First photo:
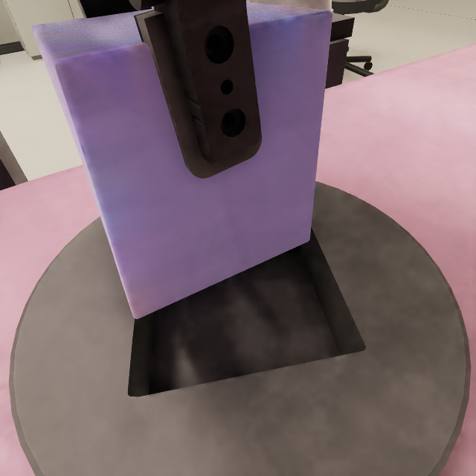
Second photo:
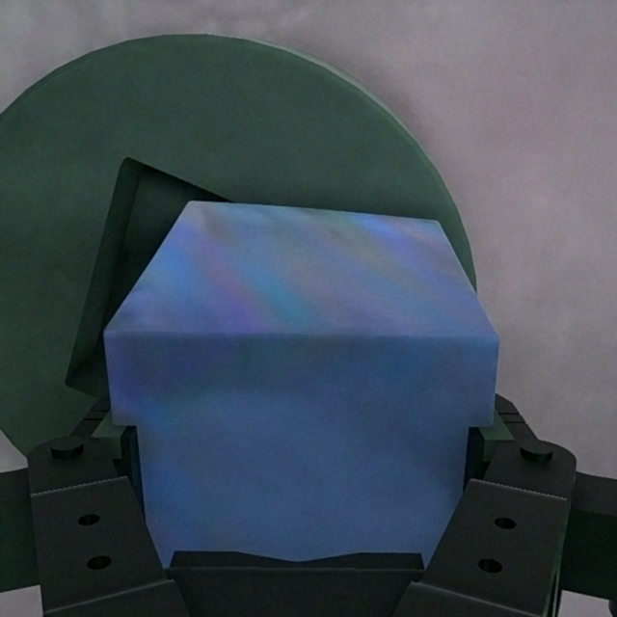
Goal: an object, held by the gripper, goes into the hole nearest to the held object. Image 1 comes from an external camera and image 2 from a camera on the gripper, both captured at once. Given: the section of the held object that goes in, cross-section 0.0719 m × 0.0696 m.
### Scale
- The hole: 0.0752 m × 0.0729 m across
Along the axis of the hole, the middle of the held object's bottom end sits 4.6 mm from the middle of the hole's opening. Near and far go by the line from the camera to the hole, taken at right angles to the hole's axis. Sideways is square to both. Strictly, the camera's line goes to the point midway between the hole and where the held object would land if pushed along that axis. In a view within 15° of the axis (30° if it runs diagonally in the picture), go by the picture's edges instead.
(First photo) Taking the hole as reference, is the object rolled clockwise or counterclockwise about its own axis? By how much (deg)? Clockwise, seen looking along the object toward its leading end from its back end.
19 deg counterclockwise

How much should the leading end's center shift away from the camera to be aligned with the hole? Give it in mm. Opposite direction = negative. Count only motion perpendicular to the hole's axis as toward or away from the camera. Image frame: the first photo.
-29.0

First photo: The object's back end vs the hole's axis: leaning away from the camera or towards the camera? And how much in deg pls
4 deg away

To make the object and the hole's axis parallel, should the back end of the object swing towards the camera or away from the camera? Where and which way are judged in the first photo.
towards

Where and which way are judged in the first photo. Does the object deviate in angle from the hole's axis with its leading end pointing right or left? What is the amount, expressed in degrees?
1 deg right

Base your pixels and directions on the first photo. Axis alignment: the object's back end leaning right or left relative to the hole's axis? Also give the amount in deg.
1 deg left
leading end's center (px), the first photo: (197, 228)
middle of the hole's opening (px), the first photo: (235, 284)
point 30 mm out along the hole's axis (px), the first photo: (231, 225)
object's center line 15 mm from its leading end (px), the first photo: (192, 199)
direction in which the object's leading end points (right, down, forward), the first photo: [0.07, 0.76, 0.64]
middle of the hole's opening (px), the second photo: (204, 323)
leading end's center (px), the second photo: (310, 330)
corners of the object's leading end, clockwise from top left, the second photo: (187, 199), (447, 213), (417, 445), (190, 434)
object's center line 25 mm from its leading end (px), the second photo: (310, 369)
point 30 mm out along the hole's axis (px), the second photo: (178, 367)
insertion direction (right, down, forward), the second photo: [0.07, -0.35, 0.93]
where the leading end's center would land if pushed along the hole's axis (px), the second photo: (311, 324)
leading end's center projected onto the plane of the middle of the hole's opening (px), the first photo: (198, 236)
